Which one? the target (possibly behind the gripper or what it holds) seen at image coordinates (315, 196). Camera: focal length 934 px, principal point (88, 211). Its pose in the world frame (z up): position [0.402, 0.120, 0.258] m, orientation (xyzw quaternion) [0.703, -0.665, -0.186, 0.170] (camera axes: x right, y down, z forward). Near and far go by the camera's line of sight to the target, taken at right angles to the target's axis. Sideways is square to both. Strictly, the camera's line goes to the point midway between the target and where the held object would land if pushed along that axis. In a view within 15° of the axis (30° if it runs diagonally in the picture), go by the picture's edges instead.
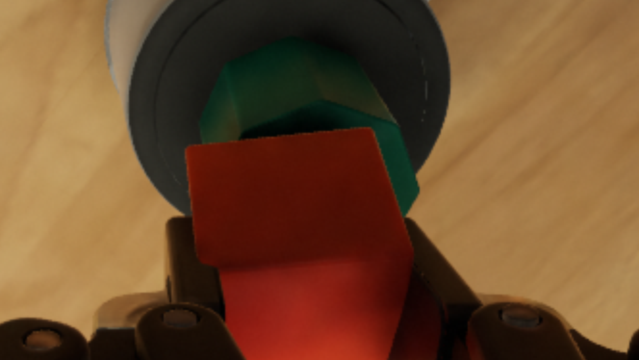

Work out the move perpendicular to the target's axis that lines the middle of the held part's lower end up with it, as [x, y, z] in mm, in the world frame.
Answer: [-2.2, -8.0, 0.0]
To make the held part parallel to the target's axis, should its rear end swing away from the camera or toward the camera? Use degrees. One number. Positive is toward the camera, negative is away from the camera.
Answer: 12
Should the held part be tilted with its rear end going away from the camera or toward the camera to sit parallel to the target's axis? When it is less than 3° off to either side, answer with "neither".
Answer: Toward
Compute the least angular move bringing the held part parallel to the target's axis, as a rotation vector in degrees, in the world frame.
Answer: [-1, 12, 0]
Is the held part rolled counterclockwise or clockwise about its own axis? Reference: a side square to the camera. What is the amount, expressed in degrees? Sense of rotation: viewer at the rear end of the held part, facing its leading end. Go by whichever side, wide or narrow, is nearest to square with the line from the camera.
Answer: Clockwise, 8°
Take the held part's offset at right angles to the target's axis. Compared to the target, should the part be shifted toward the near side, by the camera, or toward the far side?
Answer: Toward the far side, 5.3 mm.
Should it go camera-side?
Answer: No.
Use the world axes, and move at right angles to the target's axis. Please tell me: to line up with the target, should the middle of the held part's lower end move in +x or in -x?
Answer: -x
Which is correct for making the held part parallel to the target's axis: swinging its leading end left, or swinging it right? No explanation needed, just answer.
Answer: Left
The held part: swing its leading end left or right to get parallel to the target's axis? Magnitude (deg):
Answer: Left, 4°
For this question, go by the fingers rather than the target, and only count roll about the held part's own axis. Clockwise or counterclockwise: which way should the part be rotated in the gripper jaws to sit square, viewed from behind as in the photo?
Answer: Clockwise
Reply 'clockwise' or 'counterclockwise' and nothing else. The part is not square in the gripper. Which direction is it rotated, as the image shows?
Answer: counterclockwise
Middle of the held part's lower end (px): (278, 193)
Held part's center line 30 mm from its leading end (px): (302, 310)
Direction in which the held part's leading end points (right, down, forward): [0.02, -0.66, 0.75]
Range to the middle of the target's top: 18.6 cm
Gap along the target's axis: 4.0 mm
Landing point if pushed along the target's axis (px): (275, 183)
